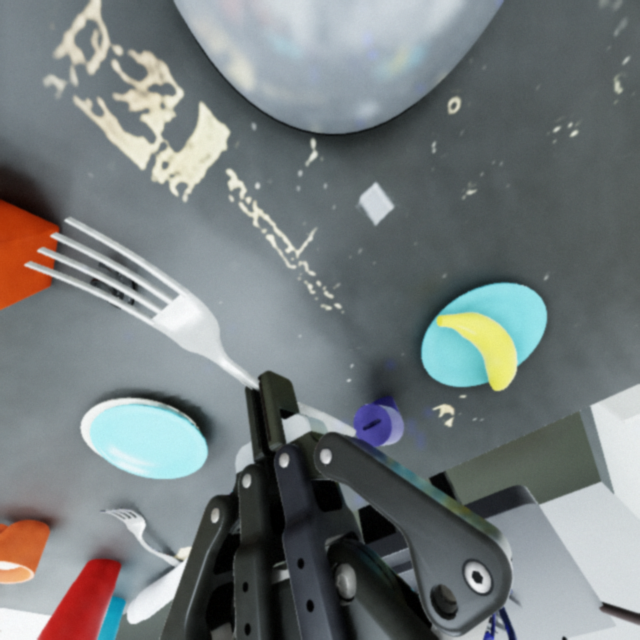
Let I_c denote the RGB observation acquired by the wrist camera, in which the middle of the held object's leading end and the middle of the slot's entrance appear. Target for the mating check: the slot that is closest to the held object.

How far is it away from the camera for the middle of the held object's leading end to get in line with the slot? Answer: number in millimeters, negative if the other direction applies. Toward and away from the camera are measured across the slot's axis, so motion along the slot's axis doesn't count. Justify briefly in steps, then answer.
Leading end at [350, 437], slot at [371, 424]
Gap along the axis ≈ 19.4 mm
Pushed straight in, it lands at [360, 436]
Its miss has a component of 12.2 px farther from the camera
Scale that way ≈ 1.21 px/mm
Offset = 12.2 / 1.21 = 10.1 mm
Answer: -10.1

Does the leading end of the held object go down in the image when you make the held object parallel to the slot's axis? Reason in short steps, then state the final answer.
Leading end at [350, 437]
50 mm back along its center line: [309, 412]
If it were straight, that would be at [313, 439]
The difference has a component of 28.0 px up in the image
At about 1.82 px/mm, that's 28.0 / 1.82 = 15.4 mm
Its tail end leans asin(15.4 / 50) = 18° that way, so its leading end points down in the image
Answer: no

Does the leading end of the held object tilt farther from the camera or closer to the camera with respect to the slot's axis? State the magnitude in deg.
closer, 6°
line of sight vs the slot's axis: 20°
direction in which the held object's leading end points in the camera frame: [0.57, 0.57, 0.59]
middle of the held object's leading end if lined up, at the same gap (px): [362, 424]
